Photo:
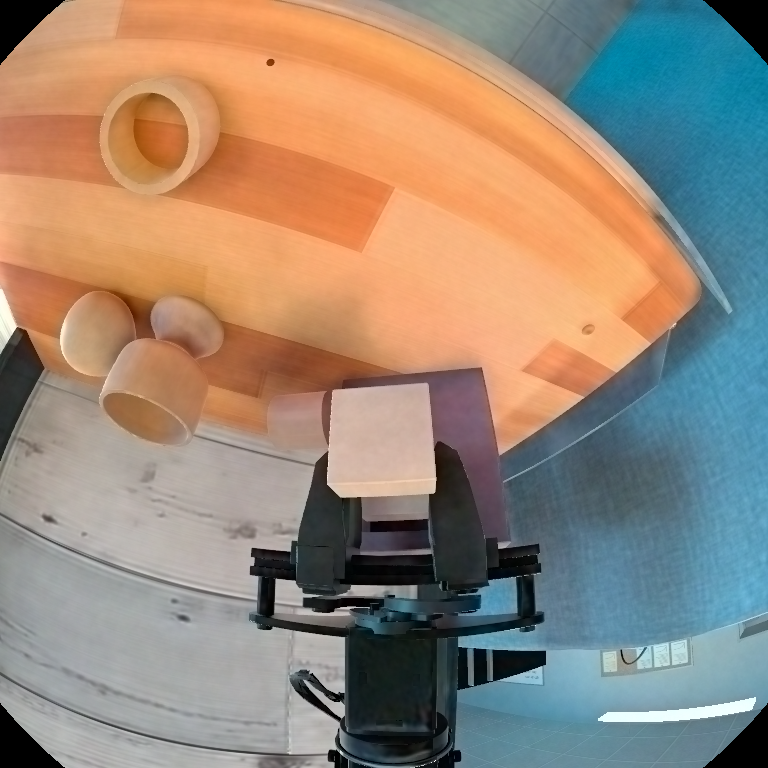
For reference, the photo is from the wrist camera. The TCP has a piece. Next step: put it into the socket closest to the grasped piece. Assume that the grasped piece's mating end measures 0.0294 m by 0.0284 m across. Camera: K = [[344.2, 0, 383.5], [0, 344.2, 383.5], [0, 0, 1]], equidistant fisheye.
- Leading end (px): [398, 487]
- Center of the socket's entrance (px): [393, 498]
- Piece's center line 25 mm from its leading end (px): [392, 470]
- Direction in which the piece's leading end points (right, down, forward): [0.12, 0.52, 0.84]
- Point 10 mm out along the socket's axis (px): [389, 491]
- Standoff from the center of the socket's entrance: 3.6 mm
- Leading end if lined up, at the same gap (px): [391, 496]
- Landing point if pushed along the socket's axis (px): [399, 490]
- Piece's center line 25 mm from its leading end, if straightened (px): [390, 464]
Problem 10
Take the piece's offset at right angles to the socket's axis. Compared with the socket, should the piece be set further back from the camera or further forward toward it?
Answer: Further forward
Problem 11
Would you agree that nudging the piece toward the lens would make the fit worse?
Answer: No
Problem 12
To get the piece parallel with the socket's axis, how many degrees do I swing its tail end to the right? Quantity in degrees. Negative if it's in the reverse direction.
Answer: 0
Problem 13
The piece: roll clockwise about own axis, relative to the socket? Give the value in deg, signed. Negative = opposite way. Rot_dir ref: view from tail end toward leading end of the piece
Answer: 0
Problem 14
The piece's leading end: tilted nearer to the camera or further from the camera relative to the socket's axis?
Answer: Further
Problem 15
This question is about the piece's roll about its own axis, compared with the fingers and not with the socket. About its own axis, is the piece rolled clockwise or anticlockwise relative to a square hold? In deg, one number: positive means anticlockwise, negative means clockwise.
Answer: +1
